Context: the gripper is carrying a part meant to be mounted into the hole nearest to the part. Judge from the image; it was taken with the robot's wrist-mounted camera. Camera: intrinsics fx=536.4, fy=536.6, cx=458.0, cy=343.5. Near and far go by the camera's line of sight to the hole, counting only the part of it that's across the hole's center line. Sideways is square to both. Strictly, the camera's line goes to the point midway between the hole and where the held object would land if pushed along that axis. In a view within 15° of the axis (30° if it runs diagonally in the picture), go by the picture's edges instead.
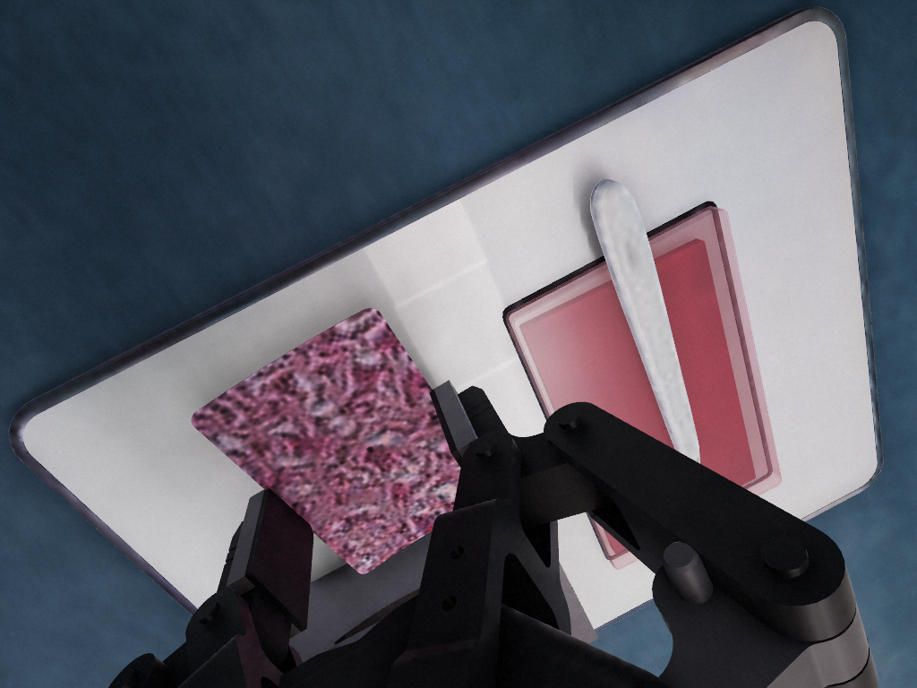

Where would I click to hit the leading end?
[432, 533]
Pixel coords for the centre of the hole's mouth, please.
[408, 599]
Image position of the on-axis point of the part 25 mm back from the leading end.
[396, 492]
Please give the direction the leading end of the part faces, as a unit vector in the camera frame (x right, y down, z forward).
[0.43, 0.71, 0.56]
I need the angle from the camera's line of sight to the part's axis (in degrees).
42 deg
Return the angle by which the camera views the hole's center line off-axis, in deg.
45 deg
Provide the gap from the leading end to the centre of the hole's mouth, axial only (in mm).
15.6 mm
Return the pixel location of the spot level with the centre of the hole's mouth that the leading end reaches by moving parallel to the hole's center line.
[451, 561]
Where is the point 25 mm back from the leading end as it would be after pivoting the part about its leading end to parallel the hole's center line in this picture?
[399, 483]
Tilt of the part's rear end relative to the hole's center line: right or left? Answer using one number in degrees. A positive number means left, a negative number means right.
6
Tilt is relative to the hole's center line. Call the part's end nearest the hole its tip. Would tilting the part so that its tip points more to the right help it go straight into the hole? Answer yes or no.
no
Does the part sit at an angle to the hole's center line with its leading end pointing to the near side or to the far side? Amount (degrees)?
far side, 6 deg
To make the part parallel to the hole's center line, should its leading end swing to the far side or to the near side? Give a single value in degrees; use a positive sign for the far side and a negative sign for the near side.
-6
